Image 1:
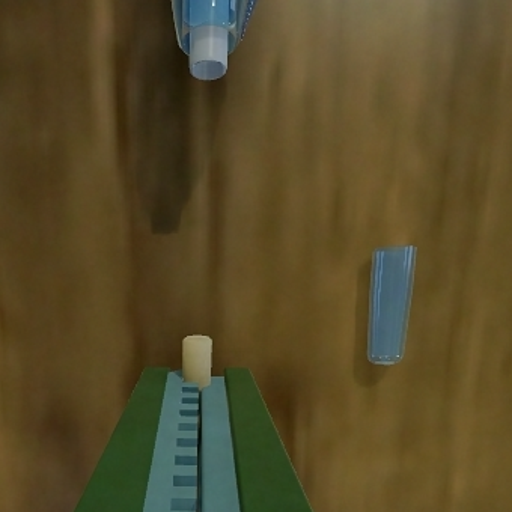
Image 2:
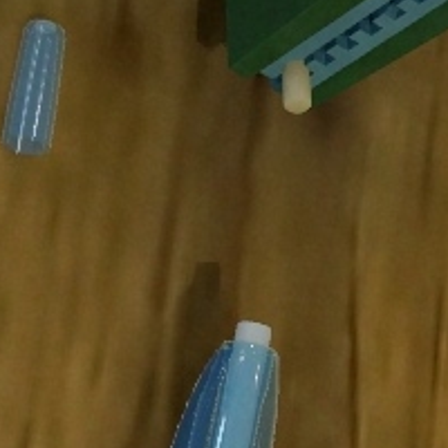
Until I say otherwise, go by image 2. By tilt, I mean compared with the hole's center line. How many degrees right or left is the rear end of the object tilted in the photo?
12° left.

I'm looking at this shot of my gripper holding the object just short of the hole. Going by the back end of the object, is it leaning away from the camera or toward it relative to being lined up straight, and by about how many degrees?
Away from the camera, 15°

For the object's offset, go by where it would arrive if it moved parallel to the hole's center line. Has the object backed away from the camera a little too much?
Yes

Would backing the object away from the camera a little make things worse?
Yes
